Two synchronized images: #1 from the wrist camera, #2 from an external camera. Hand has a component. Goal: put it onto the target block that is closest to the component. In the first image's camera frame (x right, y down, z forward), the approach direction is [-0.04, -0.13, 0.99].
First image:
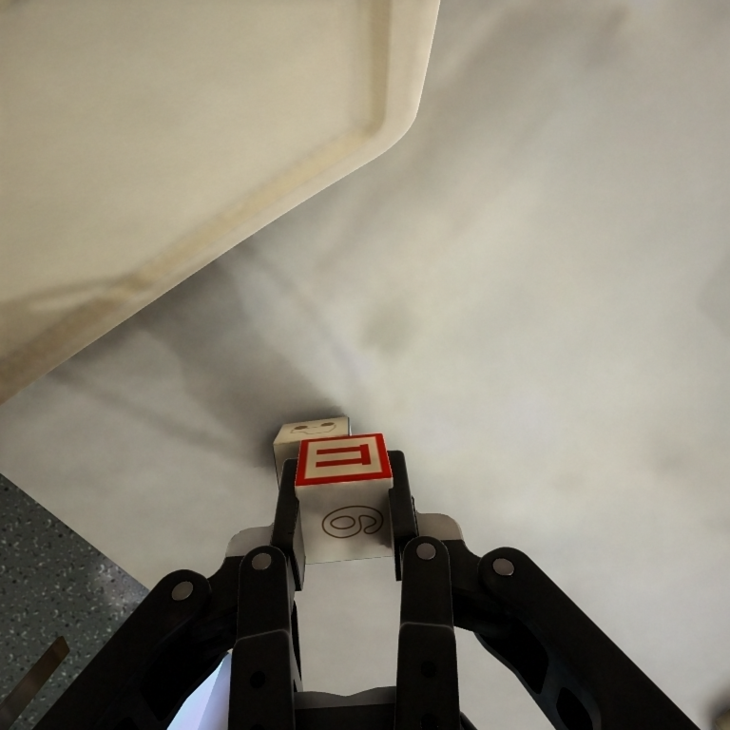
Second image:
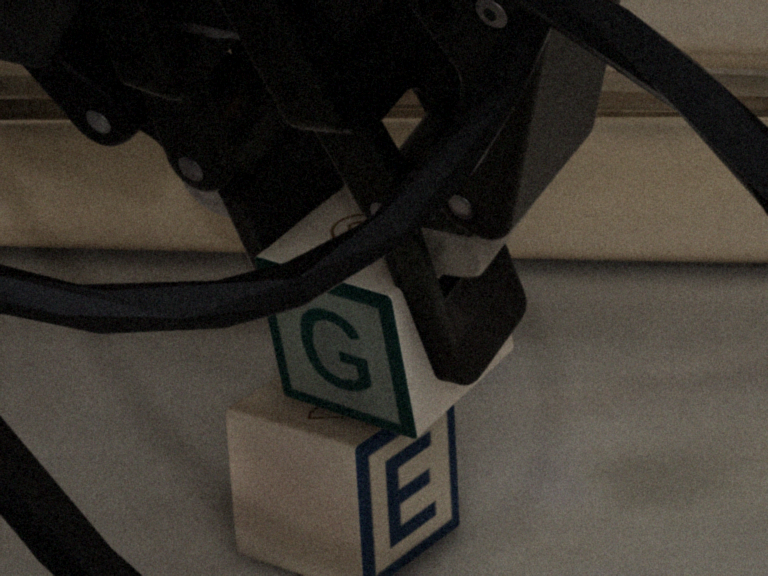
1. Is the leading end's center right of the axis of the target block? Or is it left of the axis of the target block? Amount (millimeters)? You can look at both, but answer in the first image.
10.8 mm right

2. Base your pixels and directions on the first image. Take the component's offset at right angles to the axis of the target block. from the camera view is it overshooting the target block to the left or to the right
to the right
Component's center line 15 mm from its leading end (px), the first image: [345, 494]
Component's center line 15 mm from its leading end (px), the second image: [386, 303]

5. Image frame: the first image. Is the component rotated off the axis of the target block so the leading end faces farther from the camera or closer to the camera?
Closer

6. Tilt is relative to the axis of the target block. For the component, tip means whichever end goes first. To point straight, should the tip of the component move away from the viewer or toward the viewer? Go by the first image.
away

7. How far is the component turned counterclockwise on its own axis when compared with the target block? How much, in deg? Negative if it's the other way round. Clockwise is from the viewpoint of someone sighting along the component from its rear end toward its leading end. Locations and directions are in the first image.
-3

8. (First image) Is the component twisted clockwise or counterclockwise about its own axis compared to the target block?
Clockwise
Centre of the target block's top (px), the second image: [339, 394]
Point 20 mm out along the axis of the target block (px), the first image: [311, 498]
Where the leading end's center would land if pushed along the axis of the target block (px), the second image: [401, 403]

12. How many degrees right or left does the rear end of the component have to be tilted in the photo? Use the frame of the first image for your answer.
3° left.

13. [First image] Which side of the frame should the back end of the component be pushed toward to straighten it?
Left
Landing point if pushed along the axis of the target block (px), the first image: [344, 466]
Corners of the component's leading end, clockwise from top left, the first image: [300, 438], [382, 432], [386, 502], [308, 509]

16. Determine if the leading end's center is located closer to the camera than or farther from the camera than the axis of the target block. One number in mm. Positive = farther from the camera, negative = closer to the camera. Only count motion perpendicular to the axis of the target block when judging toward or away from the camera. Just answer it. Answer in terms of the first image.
-5.2

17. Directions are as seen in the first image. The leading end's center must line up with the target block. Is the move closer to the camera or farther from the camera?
Farther
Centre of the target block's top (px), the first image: [315, 476]
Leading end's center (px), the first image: [344, 471]
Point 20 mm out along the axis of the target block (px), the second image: [332, 293]
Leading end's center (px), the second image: [399, 373]
